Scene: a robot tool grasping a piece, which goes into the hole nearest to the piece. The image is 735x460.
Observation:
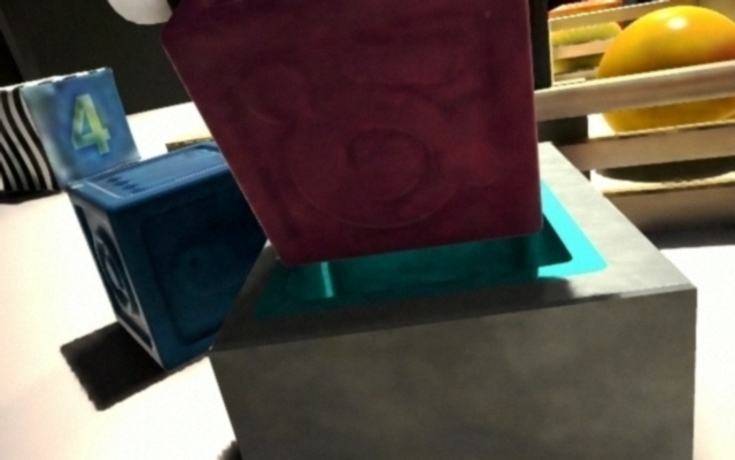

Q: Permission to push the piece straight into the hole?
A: No. Swing the piece's top 5° to the right and 23° away from the viewer, pivoting on its lower end. Twist it 6° anticlockwise, as seen from its top. Then guide it straight in.
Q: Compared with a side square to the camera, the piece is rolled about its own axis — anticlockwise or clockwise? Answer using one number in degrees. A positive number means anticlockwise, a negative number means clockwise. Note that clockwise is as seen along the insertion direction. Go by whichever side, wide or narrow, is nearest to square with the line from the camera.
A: -10
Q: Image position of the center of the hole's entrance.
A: (418, 226)
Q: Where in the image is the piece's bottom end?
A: (408, 169)
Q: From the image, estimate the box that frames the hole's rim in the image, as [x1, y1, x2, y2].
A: [279, 172, 576, 304]
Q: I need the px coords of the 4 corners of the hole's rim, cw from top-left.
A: (317, 204), (516, 172), (576, 262), (279, 304)
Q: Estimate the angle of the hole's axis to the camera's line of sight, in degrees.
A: 68
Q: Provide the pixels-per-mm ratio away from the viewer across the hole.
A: 1.6
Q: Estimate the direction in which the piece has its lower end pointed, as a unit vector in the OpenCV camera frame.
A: [0.25, 0.68, 0.68]
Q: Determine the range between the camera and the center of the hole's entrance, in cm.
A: 13.9 cm
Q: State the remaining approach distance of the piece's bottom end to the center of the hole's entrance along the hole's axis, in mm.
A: 14.4 mm
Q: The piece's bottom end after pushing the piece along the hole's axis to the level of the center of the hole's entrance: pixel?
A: (417, 226)
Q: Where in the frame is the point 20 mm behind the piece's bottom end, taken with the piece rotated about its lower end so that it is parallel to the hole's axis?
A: (393, 80)
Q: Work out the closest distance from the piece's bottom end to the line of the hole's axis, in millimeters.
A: 0.3
